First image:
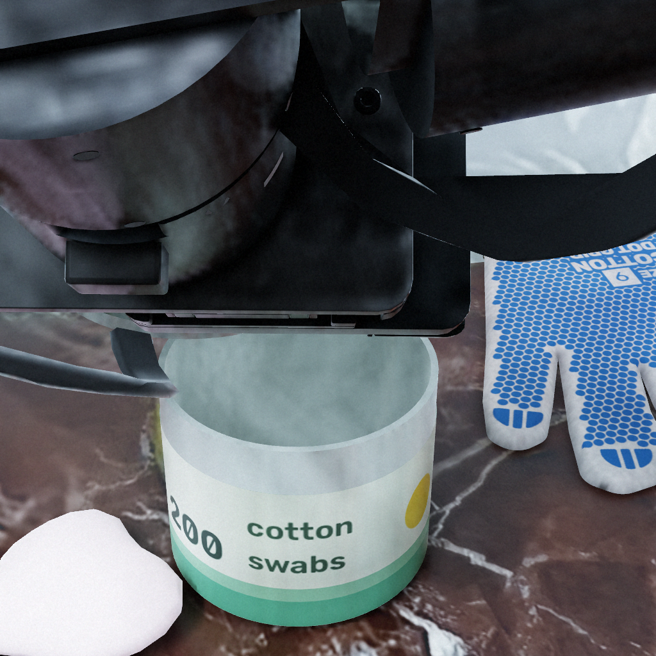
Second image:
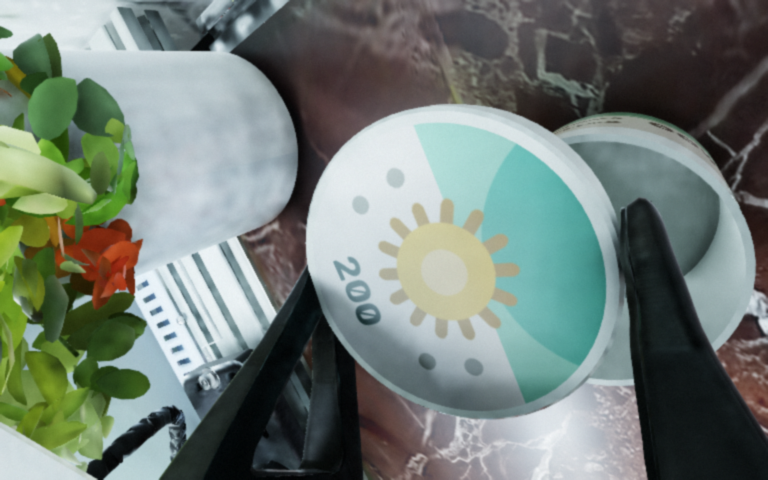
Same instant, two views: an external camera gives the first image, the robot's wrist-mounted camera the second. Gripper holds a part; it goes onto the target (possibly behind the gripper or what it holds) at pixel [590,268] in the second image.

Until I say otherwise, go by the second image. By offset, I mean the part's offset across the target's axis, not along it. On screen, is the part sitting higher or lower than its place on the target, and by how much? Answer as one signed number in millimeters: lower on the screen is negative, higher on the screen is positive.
+6.2 mm
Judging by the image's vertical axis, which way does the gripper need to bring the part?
Down
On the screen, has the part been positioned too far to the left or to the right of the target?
It has been positioned too far to the left.
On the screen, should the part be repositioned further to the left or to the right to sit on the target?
It should be repositioned further to the right.
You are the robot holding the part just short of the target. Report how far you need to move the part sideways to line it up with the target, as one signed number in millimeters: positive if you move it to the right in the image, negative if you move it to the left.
+31.7 mm
